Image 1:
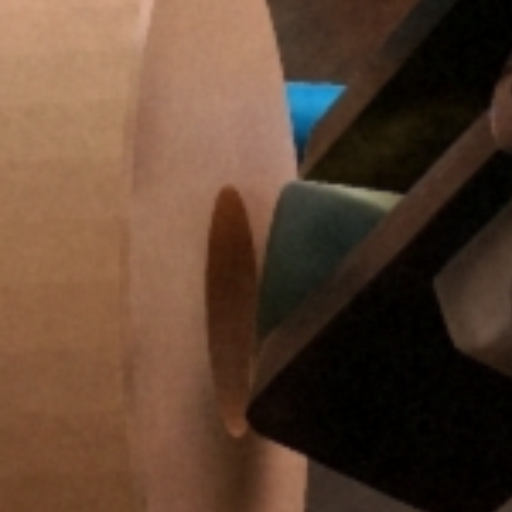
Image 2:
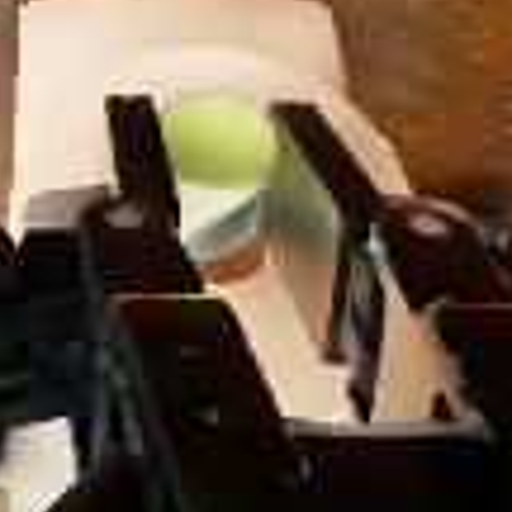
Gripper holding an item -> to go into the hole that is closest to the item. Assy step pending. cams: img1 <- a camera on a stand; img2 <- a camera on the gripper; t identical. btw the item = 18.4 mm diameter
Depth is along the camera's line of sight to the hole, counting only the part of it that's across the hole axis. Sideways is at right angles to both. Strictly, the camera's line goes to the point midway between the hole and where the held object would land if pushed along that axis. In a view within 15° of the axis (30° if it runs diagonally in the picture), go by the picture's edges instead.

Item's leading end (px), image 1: [268, 290]
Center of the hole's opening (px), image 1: [234, 310]
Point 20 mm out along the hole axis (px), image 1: [482, 298]
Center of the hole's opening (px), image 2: [215, 222]
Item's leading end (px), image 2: [196, 210]
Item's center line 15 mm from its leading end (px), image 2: [212, 153]
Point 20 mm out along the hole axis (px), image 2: [233, 170]
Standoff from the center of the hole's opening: 2 mm
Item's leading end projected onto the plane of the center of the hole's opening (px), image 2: [195, 215]
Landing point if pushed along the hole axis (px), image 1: [241, 291]
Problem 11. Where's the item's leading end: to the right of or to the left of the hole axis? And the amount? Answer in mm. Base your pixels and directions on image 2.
Left, 3 mm
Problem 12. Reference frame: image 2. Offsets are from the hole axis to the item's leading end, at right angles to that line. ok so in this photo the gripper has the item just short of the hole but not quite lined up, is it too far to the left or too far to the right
too far to the left
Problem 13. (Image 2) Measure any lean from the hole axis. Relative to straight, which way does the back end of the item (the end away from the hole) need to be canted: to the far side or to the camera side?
Camera side
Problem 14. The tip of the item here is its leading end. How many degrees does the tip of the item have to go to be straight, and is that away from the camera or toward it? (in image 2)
12°, away from the camera
